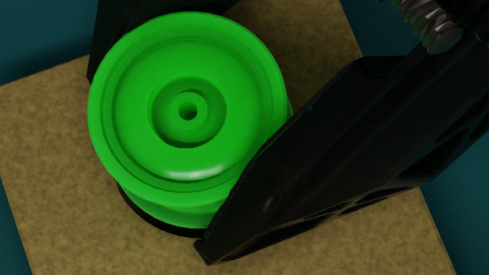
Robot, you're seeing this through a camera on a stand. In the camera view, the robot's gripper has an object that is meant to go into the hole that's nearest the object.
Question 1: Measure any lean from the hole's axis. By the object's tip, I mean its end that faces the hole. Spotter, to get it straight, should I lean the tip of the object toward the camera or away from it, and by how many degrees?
Toward the camera, 6°
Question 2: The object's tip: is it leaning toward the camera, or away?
away
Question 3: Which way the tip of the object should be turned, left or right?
It should be turned to the left.
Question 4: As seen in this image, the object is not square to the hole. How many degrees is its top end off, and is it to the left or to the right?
4 degrees, to the left
